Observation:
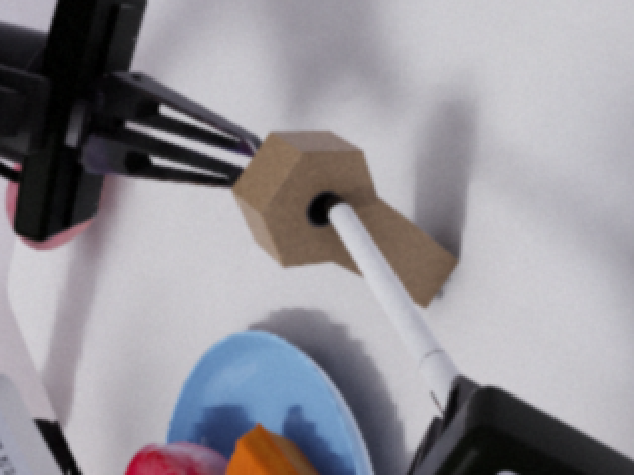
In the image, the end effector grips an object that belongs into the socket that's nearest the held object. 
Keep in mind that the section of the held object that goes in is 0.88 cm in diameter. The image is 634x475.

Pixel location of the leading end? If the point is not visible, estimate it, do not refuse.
(332,201)
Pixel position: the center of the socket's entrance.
(323,209)
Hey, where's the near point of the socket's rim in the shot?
(312,201)
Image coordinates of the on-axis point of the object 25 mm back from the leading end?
(355,237)
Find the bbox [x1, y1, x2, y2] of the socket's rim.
[308, 193, 338, 225]
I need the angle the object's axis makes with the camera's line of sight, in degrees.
35.0
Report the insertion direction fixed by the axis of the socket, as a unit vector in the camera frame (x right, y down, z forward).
[-0.55, -0.55, 0.63]
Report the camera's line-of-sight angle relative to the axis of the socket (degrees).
39.5
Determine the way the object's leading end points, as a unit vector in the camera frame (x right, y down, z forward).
[-0.34, -0.67, 0.66]
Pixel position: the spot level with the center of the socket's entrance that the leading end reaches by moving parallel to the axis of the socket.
(332,201)
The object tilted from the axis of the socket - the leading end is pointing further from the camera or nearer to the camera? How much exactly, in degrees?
6.6 degrees further
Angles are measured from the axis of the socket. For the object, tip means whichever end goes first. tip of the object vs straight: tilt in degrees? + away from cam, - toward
+6.6°
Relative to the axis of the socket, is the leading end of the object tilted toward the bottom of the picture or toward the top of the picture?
up
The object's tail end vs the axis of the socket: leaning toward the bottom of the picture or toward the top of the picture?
down
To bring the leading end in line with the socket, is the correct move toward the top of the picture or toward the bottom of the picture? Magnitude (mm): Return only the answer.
4.3 mm down
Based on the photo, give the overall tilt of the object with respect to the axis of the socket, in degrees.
14.0
